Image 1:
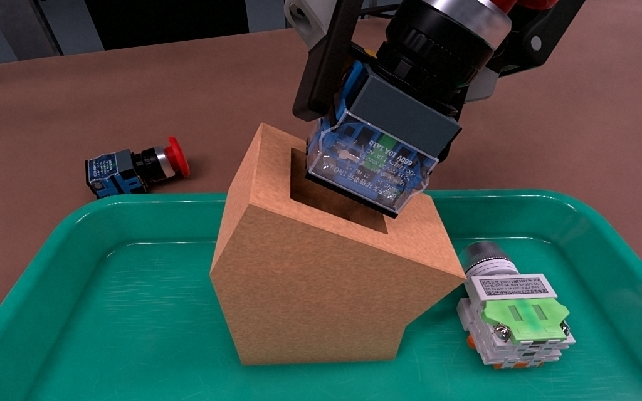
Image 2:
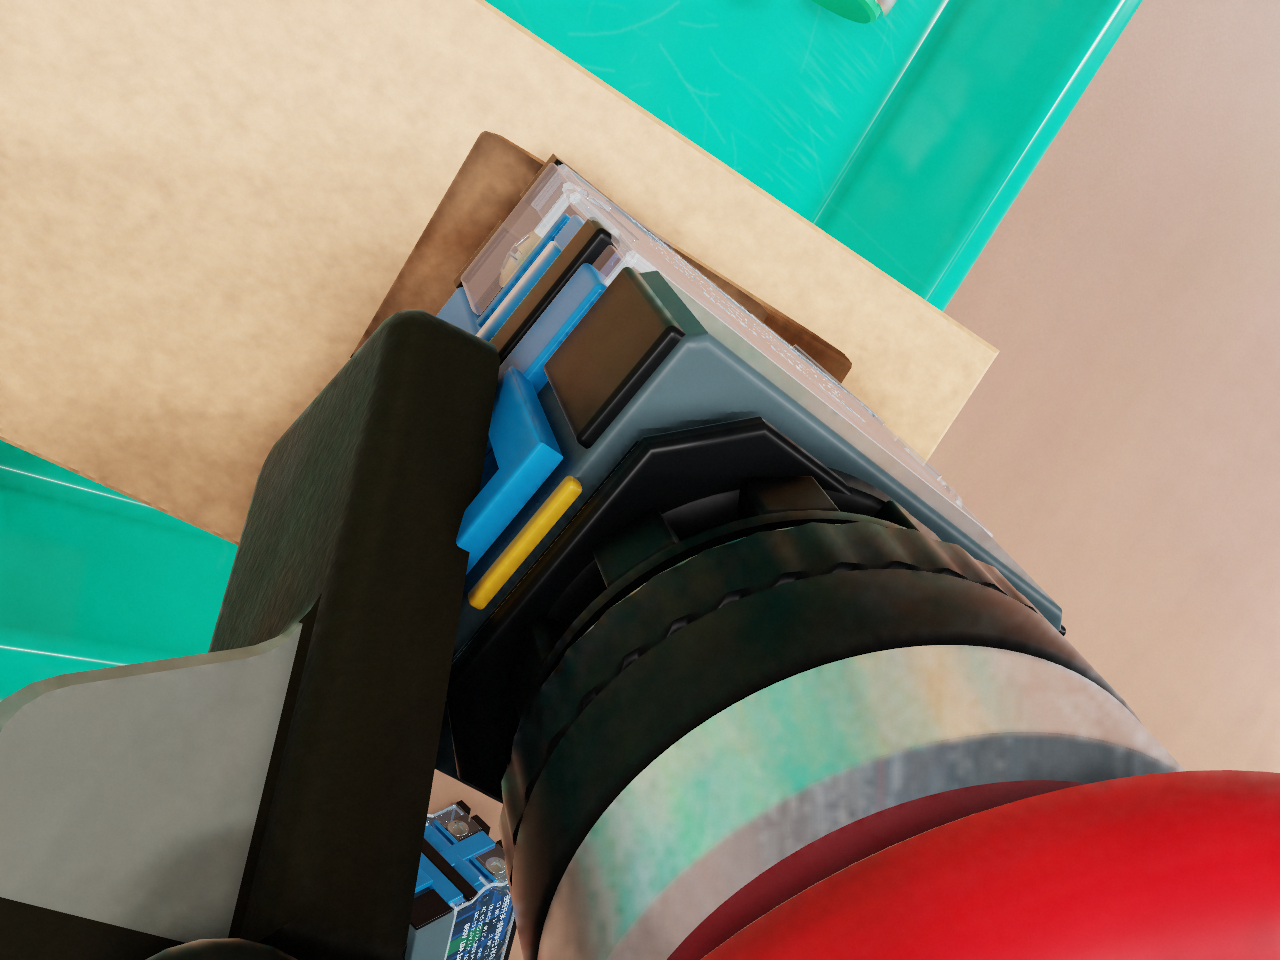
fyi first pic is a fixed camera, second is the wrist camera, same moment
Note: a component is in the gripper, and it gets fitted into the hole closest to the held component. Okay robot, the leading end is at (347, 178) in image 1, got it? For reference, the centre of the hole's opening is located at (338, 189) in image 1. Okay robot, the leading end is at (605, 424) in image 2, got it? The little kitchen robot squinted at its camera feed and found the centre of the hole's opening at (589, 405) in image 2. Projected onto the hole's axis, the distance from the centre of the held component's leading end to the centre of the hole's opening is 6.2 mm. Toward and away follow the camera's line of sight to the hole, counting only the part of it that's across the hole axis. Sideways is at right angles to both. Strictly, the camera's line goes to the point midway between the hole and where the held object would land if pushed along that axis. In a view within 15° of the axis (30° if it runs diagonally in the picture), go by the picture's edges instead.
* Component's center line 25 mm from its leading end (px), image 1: (386, 118)
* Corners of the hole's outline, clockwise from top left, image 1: (290, 146), (374, 182), (388, 235), (289, 199)
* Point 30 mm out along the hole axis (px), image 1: (385, 125)
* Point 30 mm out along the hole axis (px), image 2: (705, 536)
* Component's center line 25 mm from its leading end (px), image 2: (683, 575)
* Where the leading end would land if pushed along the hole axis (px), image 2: (586, 403)
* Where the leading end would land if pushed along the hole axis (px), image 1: (338, 189)
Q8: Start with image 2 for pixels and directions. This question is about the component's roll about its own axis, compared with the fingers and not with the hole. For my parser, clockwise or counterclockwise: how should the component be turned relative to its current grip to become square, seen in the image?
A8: counterclockwise
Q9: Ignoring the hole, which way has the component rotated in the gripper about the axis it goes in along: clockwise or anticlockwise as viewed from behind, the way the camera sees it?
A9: clockwise
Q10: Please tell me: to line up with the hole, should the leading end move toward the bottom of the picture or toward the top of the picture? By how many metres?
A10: 0.000 m
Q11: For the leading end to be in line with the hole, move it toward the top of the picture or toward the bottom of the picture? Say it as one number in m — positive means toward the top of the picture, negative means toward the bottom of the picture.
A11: 0.000
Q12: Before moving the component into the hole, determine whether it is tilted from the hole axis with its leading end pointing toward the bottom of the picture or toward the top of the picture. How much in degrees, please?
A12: 5.3° up
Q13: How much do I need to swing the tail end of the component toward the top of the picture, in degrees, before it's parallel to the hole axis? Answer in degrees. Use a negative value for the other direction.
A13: 5.3
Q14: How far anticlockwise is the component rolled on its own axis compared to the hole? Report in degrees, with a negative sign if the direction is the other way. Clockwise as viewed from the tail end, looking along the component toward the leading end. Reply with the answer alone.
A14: -6.1
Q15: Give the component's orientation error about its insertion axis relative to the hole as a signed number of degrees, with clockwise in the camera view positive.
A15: 6.1°
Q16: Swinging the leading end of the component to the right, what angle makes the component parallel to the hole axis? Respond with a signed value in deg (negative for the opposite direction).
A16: -3.5
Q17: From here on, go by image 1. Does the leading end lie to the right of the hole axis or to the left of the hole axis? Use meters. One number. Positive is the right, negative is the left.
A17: 0.000
